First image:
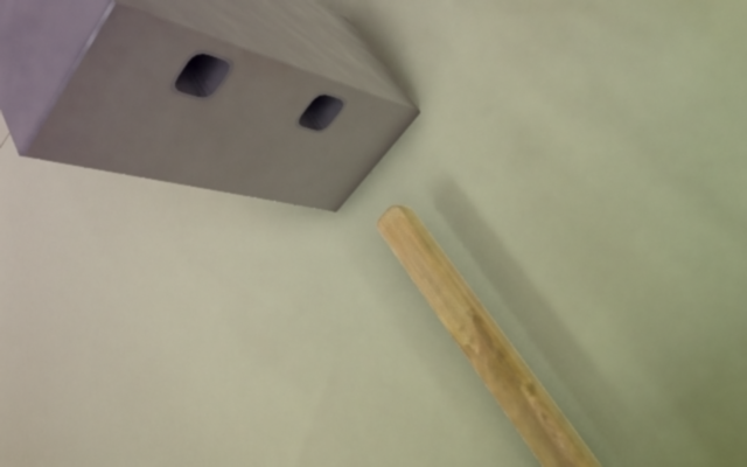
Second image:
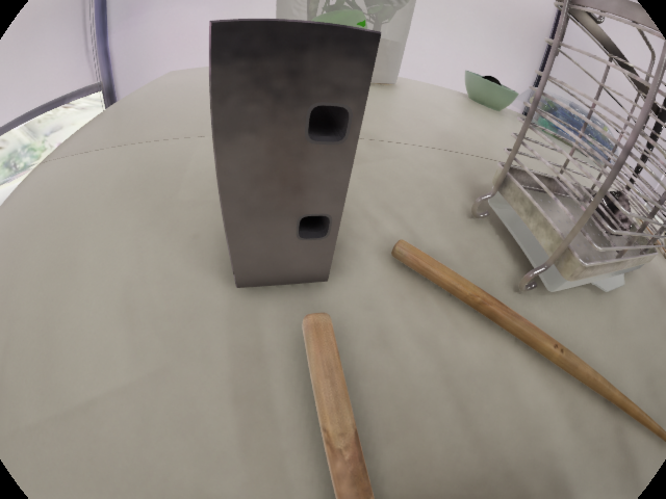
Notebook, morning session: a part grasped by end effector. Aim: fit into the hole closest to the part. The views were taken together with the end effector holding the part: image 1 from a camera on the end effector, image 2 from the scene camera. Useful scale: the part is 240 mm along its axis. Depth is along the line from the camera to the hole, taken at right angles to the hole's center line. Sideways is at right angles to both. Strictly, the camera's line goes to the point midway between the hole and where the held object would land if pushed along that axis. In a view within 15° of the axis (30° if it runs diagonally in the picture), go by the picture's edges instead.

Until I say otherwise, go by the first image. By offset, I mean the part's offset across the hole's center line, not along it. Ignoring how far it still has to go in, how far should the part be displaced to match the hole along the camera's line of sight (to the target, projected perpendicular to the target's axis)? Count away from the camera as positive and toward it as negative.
-8.0 mm
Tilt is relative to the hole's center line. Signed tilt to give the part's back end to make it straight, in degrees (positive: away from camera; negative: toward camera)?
-2.4°
